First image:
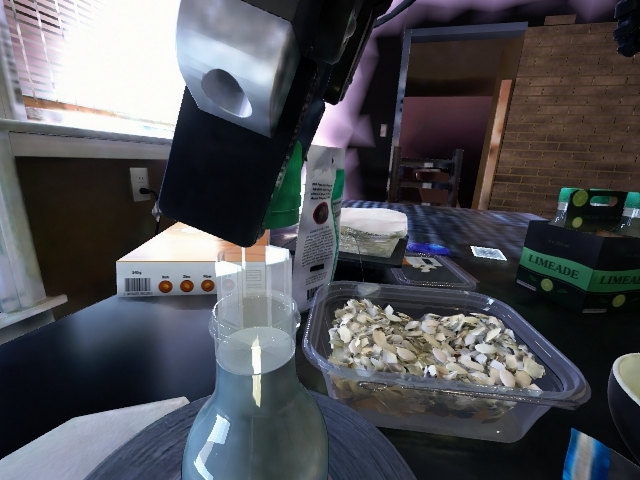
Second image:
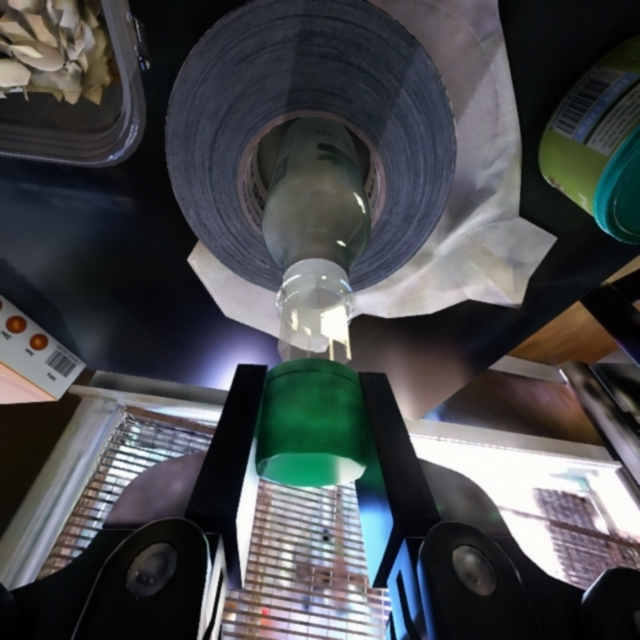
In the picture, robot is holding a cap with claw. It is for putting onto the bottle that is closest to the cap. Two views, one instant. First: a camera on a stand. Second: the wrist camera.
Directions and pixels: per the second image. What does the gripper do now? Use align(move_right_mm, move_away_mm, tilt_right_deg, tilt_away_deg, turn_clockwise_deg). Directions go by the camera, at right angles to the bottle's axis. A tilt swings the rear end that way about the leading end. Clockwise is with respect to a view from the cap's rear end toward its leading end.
align(0.7, -0.7, 0, 1, 0)

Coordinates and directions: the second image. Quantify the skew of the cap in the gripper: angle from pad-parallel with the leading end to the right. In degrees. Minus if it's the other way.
0

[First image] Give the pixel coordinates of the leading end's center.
(251, 219)

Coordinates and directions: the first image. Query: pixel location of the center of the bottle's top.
(254, 254)

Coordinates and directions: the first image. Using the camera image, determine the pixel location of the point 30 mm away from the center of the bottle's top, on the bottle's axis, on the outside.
(252, 139)

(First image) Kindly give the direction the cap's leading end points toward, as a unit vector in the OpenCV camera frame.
[-0.05, 0.97, 0.25]

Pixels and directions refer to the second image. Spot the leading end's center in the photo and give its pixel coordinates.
(312, 386)

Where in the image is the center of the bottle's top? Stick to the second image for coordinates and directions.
(314, 354)

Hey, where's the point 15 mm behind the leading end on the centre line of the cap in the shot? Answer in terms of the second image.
(310, 444)

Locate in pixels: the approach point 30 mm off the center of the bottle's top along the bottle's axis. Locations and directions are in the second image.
(313, 469)

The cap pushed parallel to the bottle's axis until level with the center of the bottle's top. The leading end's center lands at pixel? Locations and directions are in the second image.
(312, 356)

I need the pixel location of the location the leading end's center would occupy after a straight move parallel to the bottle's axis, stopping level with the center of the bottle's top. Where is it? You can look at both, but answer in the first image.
(252, 253)
